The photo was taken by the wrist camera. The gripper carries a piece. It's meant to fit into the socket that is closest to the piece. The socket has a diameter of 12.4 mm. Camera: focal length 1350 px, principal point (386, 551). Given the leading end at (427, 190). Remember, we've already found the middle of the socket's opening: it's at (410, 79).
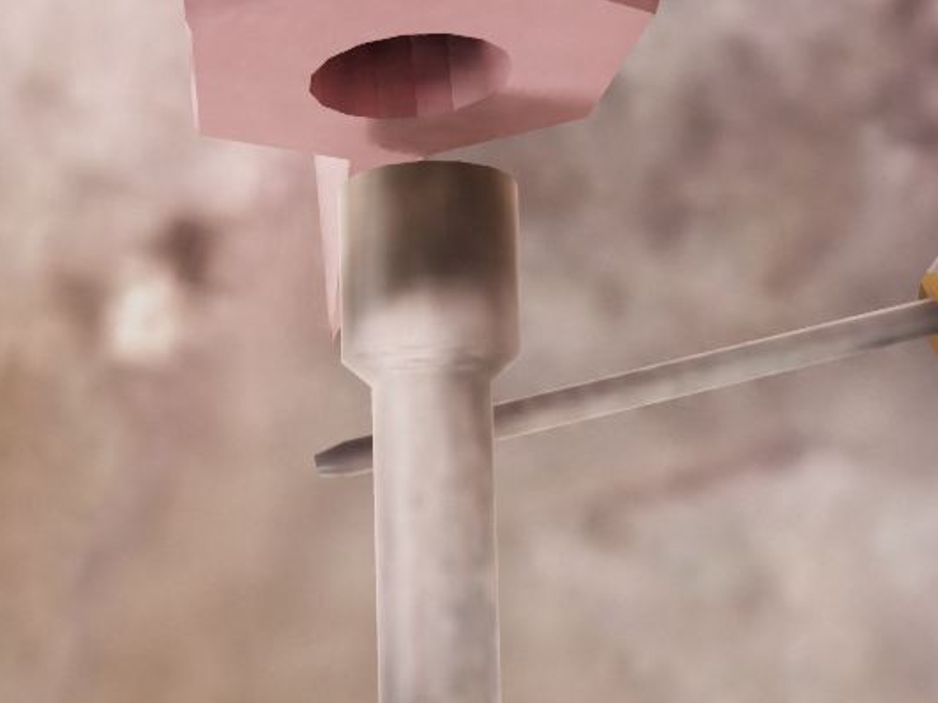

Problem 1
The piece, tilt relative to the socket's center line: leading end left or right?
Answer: right
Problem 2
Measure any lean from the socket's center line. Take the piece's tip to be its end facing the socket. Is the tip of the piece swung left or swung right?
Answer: It's swung right.
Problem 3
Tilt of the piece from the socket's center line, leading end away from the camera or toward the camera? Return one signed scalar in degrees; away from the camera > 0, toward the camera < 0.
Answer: -1
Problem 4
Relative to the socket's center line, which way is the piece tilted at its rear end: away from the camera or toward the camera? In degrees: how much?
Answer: away, 1 degree
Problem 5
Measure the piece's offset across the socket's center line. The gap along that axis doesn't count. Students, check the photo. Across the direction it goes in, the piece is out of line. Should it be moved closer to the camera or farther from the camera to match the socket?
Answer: Closer
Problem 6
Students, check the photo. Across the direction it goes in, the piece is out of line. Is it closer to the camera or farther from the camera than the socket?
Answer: Farther
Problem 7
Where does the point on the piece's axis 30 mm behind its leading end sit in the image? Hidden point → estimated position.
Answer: (438, 641)
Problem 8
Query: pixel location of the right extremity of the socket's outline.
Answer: (513, 67)
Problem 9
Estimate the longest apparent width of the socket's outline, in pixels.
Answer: 203 px
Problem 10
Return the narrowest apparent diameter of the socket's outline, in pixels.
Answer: 82 px
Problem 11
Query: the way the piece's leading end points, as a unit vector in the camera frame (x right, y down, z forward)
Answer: [-0.02, -1.00, 0.04]
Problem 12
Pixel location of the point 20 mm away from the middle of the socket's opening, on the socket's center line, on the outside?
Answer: (440, 400)
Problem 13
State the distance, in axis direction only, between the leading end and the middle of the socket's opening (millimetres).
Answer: 5 mm
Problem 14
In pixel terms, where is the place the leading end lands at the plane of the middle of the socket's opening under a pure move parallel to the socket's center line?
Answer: (420, 121)
